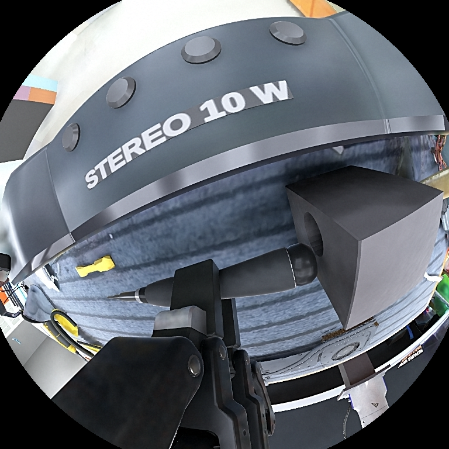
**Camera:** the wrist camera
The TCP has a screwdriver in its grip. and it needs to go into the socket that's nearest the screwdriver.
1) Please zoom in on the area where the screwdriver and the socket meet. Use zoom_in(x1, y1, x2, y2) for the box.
zoom_in(210, 190, 400, 380)
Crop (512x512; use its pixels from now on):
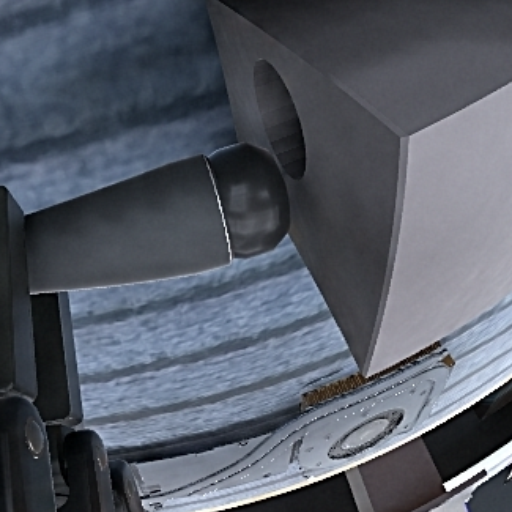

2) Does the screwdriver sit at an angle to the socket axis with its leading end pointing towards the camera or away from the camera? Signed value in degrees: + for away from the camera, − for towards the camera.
-3

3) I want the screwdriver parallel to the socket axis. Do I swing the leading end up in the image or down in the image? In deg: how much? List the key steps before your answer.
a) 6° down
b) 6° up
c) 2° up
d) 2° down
Leading end at (284, 187)
30 mm back along its center line: (128, 233)
If it were straight, that would be at (128, 239)
The difference has a component of 6.3 px up in the image
At about 5.35 px/mm, that's 6.3 / 5.35 = 1.2 mm
Its rear end leans asin(1.2 / 30) = 2° that way, so its leading end points down in the image
Answer: c

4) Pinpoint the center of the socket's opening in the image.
(278, 119)

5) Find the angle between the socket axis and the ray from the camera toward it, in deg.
73

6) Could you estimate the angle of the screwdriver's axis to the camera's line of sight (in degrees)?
78

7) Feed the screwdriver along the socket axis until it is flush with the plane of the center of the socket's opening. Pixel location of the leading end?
(299, 181)

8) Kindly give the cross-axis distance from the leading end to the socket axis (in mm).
12.2
